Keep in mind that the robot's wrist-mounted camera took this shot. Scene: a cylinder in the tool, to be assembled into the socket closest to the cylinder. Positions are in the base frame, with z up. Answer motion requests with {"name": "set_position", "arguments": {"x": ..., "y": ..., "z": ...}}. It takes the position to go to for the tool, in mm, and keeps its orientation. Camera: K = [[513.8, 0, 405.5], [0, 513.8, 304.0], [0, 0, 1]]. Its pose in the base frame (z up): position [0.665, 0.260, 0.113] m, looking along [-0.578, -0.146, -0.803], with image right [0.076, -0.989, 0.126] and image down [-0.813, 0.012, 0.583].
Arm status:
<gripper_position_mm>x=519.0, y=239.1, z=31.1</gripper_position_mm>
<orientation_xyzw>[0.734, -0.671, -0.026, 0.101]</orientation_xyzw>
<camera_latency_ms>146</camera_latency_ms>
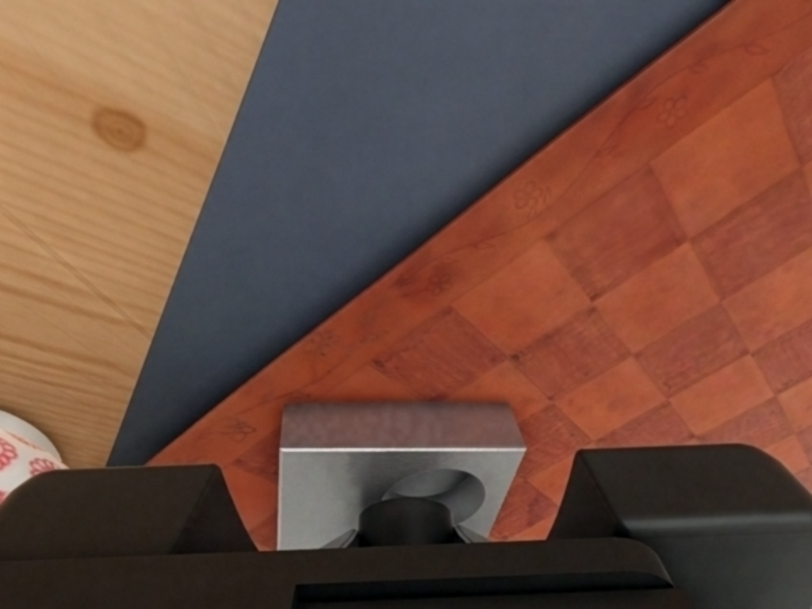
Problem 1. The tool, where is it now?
x=519.0, y=239.1, z=31.1

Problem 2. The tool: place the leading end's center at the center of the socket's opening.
{"name": "set_position", "arguments": {"x": 519.8, "y": 229.8, "z": 27.1}}
